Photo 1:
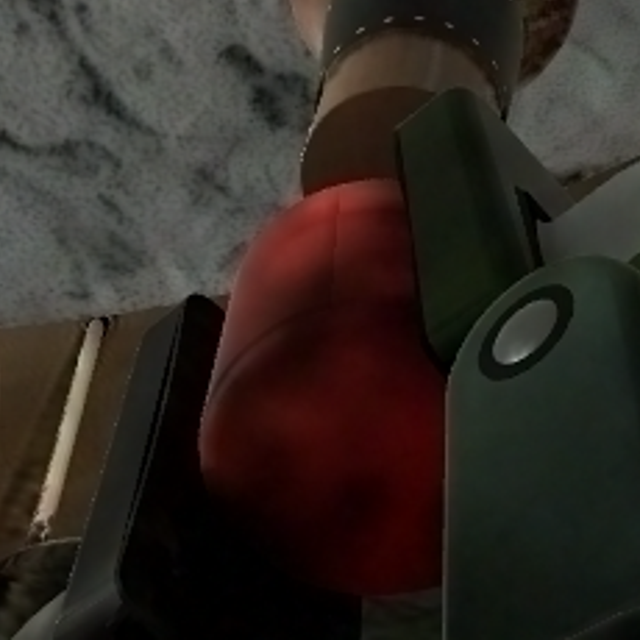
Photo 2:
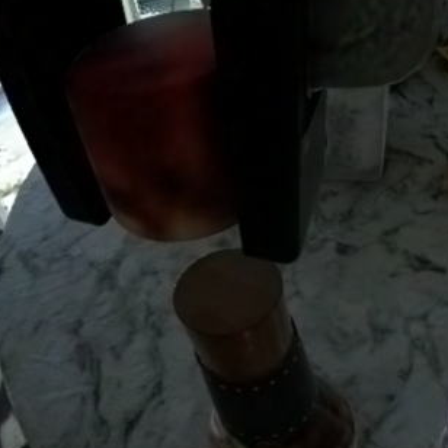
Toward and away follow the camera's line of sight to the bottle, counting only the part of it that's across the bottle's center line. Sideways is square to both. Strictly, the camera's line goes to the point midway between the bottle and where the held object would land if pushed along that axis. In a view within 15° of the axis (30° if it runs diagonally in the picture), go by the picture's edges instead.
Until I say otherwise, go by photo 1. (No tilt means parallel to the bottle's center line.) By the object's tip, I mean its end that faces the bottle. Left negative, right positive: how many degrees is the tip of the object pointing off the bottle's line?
-7°

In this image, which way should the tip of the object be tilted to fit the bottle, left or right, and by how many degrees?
Right, 7 degrees
